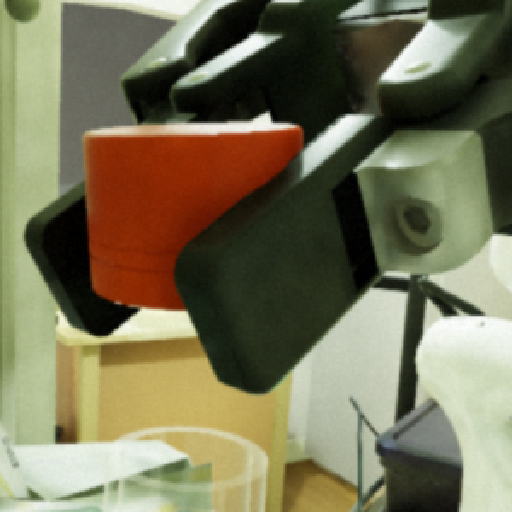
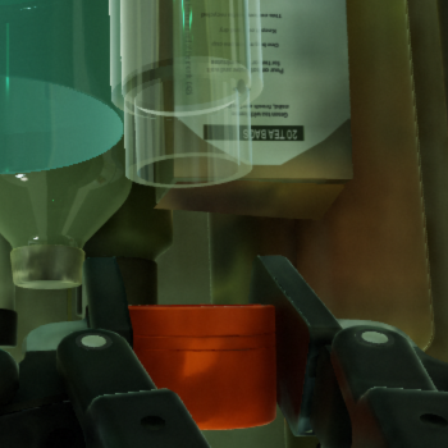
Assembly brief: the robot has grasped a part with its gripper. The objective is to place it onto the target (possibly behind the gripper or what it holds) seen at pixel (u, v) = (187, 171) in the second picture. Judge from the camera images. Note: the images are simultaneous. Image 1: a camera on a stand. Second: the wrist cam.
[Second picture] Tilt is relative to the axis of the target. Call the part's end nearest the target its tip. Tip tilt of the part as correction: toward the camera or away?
As correction, the tip should be tilted 7° away from the camera.
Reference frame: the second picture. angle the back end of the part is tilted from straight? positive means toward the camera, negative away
-7°
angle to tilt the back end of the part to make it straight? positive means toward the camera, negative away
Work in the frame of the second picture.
+7°
